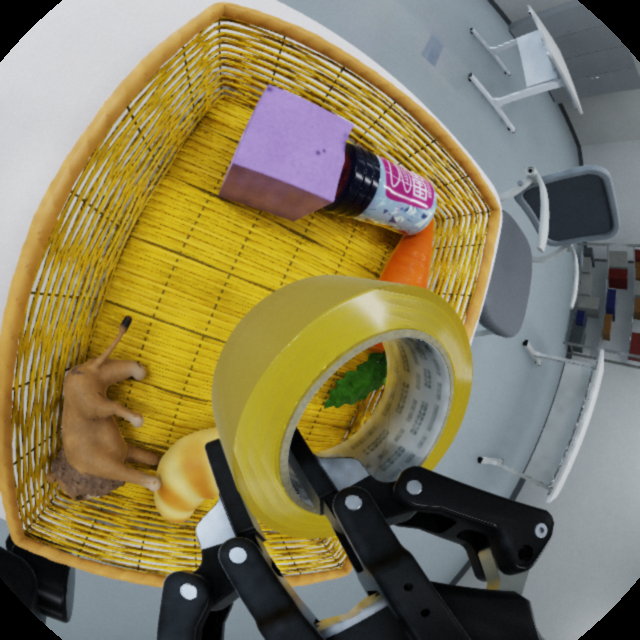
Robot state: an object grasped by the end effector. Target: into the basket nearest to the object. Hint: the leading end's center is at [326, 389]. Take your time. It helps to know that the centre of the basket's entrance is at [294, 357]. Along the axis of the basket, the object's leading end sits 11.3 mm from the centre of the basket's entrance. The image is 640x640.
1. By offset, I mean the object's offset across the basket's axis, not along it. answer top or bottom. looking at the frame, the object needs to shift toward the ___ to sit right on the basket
top
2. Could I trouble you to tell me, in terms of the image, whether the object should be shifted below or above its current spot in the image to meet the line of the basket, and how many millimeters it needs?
Above, 15 mm
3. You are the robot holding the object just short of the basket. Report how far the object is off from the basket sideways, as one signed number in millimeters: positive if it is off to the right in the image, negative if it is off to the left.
+12 mm
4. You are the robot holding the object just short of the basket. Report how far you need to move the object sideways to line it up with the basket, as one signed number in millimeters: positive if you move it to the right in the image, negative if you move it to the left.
-12 mm
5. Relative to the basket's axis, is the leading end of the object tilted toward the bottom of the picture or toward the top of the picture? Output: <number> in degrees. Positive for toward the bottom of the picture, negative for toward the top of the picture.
-5
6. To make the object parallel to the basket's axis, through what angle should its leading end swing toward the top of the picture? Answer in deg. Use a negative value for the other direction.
-5
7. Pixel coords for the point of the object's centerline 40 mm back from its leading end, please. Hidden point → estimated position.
[375, 429]
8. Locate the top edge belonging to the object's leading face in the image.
[332, 274]
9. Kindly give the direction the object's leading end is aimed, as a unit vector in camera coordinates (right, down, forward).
[-0.46, -0.20, 0.86]
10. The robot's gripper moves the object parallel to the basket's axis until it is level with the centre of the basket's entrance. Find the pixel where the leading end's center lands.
[316, 382]
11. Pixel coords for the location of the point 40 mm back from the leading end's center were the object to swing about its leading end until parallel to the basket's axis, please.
[376, 422]
